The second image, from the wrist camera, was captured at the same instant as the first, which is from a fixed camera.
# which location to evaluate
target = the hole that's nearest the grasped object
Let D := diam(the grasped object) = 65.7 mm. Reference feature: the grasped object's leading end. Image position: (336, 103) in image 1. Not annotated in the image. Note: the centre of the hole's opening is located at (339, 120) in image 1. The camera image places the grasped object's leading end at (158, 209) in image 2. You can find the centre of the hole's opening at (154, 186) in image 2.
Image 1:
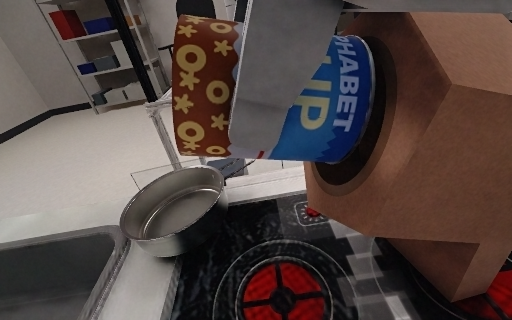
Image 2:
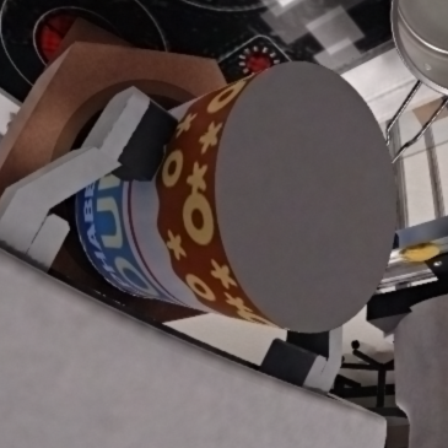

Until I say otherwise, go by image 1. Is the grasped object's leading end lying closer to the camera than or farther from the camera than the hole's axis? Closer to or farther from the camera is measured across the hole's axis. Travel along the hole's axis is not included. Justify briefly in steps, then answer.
Image 1: leading end at (336, 103), hole at (339, 120)
Image 2: leading end at (158, 209), hole at (154, 186)
Let g be the gap along the axis, d the offset away from image 1's camera, and s the offset downward in image 1
s ≈ -8.3 mm
In image 1 it looks 3.4 mm out along the axis: 0.89 g + 0.46 d + 0.02 s = 3.4
In image 2 it looks 1.3 mm out along the axis: 0.47 g + 0.85 d + 0.24 s = 1.3
Solving: g = 2.8 mm, d = 2.3 mm
Answer: farther
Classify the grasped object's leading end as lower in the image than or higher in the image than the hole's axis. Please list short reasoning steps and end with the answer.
Leading end at (336, 103), hole at (339, 120)
Gap along the axis ≈ 2.6 mm
Pushed straight in, it lands at (340, 104)
Its miss has a component of 15.8 px up in the image
Scale that way ≈ 1.9 px/mm
Offset = 15.8 / 1.9 = 8.3 mm
Answer: higher
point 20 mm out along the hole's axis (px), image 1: (304, 114)
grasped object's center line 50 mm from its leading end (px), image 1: (244, 95)
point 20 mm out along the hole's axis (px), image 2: (181, 185)
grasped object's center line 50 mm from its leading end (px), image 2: (245, 202)
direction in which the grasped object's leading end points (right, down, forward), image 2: [-0.56, 0.10, 0.83]
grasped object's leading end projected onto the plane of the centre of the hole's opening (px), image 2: (155, 209)
